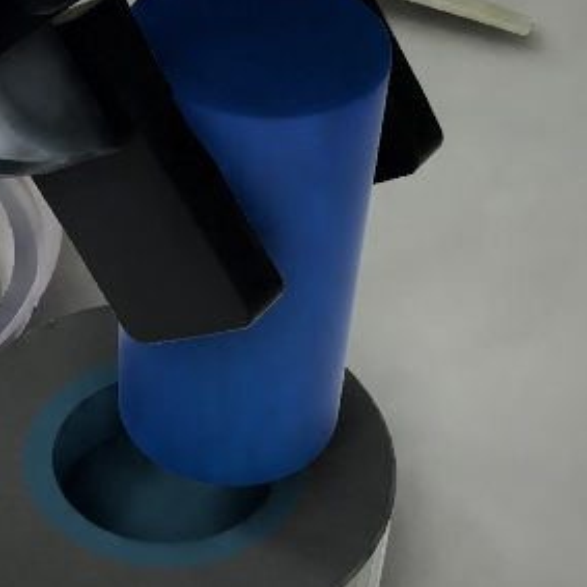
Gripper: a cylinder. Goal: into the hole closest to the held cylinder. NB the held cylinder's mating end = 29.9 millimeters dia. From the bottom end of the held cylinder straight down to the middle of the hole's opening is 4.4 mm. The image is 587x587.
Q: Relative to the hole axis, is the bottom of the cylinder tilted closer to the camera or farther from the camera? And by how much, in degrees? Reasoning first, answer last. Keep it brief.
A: Bottom at (228, 403)
50 mm back along its center line: (256, 105)
If it were straight, that would be at (248, 101)
The difference has a component of 3.1 px closer to the camera
At about 5.21 px/mm, that's 3.1 / 5.21 = 0.6 mm
Its top leans asin(0.6 / 50) = 1° that way, so its bottom points farther from the camera
=> 1° farther

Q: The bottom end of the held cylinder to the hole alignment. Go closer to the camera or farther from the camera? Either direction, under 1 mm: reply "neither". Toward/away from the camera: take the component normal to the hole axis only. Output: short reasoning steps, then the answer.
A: Bottom at (228, 403), hole at (167, 454)
Gap along the axis ≈ 4.4 mm
Pushed straight in, it lands at (227, 425)
Its miss has a component of 31.0 px farther from the camera
Scale that way ≈ 5.45 px/mm
Offset = 31.0 / 5.45 = 5.7 mm
=> Closer

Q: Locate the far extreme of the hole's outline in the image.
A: (172, 373)

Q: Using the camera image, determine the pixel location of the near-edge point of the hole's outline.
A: (161, 543)

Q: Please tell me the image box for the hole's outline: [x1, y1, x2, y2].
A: [52, 374, 279, 543]

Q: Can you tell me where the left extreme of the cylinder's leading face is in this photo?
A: (118, 397)

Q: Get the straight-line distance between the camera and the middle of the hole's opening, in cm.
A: 21.4 cm

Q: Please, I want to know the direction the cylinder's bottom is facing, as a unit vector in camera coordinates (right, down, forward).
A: [-0.11, 0.70, 0.71]

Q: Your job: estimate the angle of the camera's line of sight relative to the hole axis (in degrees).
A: 41

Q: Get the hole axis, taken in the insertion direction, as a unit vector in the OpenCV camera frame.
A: [-0.09, 0.71, 0.70]

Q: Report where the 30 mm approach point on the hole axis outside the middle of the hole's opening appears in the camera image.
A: (171, 290)
